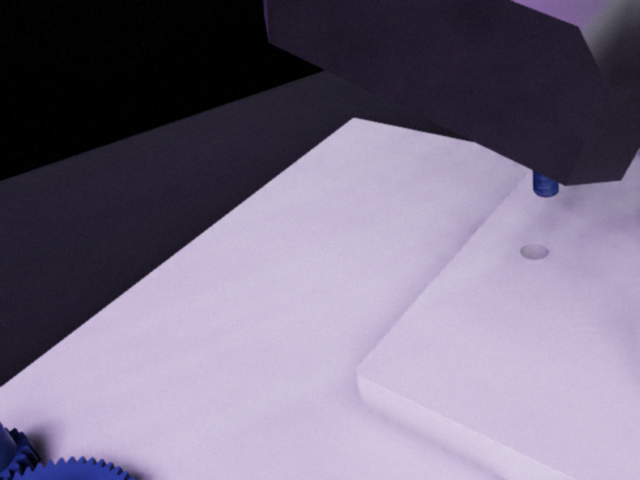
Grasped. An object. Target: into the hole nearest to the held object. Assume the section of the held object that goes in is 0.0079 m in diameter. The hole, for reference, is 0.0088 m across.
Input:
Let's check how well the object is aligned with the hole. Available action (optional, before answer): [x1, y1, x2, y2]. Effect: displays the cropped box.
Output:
[470, 160, 610, 300]
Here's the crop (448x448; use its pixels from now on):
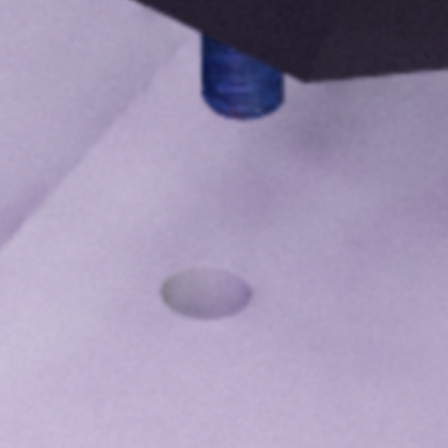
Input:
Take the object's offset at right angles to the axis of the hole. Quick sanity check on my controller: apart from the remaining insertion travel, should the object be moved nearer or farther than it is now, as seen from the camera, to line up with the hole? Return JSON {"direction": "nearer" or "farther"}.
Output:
{"direction": "nearer"}
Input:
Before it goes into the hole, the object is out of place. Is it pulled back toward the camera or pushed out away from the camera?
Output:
Pushed out
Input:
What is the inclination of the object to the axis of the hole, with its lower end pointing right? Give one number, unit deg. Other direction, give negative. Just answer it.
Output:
2
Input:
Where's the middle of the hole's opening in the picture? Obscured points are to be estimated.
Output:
x=205, y=291
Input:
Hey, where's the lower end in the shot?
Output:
x=242, y=96
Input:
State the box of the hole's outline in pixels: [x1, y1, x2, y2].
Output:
[161, 265, 249, 318]
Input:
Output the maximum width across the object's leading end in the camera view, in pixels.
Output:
82 px
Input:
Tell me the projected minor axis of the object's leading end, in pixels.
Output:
49 px
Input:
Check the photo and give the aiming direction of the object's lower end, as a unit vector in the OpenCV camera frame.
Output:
[0.23, 0.73, 0.65]
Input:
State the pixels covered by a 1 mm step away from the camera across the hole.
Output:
6.0
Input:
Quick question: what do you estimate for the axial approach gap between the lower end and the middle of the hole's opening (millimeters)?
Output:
19.8 mm
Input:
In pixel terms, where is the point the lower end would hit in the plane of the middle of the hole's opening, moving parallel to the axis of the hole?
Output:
x=235, y=251
